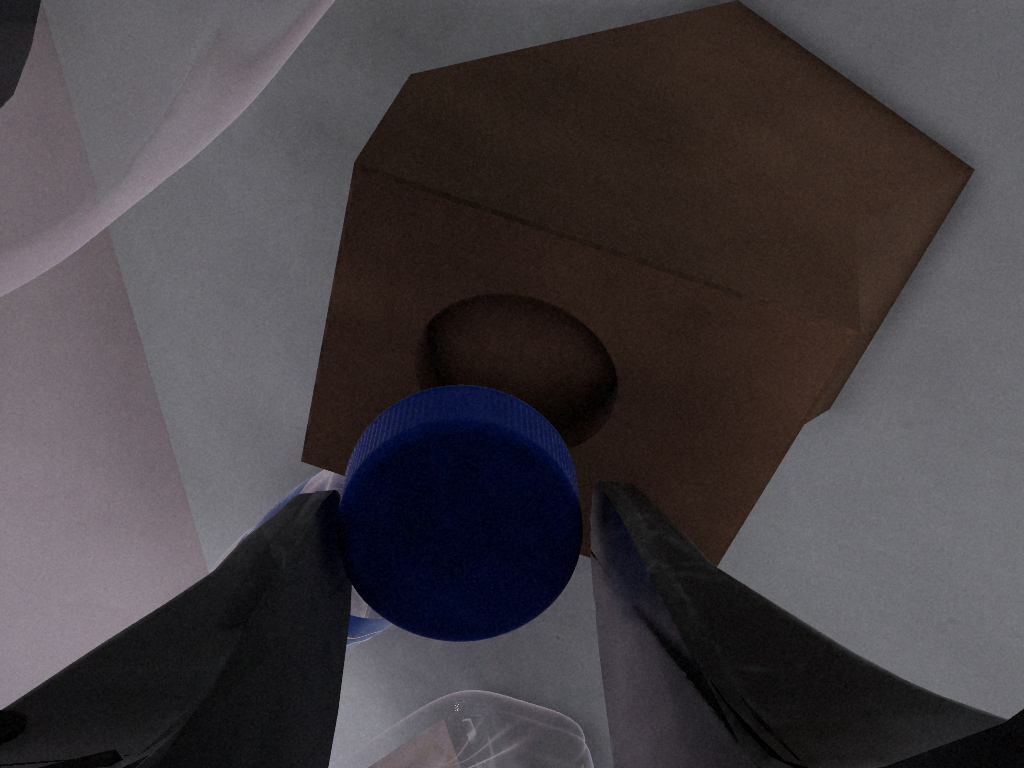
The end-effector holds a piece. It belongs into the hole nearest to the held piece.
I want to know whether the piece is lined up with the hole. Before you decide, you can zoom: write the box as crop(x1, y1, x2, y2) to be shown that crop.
crop(270, 90, 880, 700)
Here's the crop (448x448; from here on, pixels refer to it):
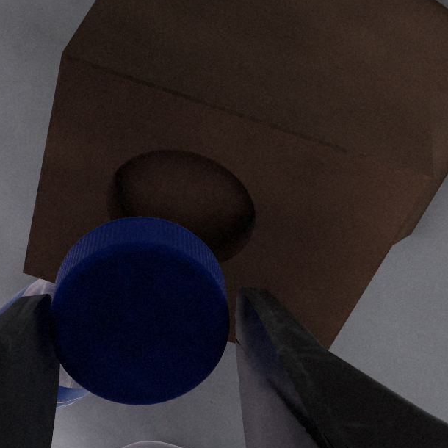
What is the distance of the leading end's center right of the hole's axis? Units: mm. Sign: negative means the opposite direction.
-2.1
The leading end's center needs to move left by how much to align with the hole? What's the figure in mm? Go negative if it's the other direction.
-2.1
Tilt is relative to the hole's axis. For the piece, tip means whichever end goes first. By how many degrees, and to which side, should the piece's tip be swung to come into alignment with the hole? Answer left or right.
7 degrees, right
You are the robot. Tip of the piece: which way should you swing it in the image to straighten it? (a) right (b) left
a
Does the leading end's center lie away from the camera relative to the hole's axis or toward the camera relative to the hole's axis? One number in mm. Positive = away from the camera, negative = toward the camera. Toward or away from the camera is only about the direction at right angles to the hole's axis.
-8.2
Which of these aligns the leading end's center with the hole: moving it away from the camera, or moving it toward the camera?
Away
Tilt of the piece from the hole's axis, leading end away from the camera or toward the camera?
Away
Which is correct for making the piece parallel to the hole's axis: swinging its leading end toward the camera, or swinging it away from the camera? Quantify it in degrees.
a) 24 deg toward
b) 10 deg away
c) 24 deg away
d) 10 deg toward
a
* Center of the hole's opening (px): (179,212)
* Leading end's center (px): (140,296)
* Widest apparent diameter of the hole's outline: 152 px
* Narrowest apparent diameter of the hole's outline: 114 px
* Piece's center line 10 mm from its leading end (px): (139,322)
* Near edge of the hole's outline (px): (198,154)
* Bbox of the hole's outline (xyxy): [106, 150, 255, 267]
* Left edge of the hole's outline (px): (107,188)
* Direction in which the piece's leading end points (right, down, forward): [-0.03, -0.33, 0.94]
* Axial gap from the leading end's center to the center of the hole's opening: 34.3 mm
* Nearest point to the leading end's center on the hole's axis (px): (142,328)
